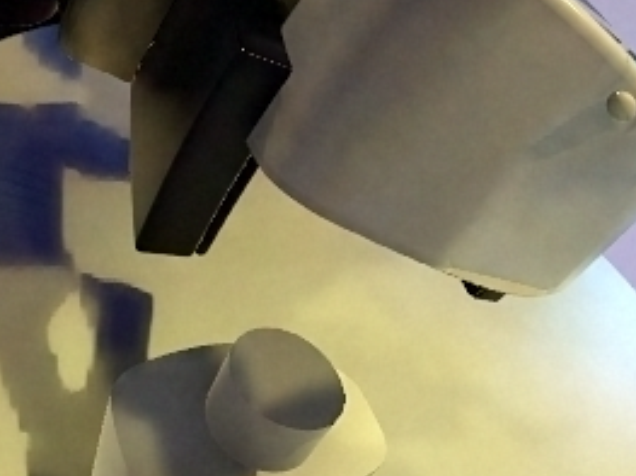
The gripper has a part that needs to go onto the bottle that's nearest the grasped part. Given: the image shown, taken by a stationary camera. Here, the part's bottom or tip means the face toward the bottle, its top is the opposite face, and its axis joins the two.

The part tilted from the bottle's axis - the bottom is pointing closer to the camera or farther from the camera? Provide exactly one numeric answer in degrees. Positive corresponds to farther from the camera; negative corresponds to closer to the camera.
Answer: -2
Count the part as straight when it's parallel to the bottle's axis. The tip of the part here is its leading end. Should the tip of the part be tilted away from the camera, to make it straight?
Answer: Yes
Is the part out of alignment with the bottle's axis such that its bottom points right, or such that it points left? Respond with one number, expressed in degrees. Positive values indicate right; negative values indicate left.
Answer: 1
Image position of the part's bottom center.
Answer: (429, 197)
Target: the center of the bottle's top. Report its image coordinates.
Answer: (289, 376)
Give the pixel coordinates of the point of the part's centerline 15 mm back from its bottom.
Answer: (521, 90)
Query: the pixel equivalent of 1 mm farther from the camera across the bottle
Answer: 4.8
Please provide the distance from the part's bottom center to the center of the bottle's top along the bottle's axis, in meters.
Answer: 0.032
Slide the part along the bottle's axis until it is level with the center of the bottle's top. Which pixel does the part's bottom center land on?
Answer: (290, 378)
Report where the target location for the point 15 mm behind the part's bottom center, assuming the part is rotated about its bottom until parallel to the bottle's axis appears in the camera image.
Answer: (524, 93)
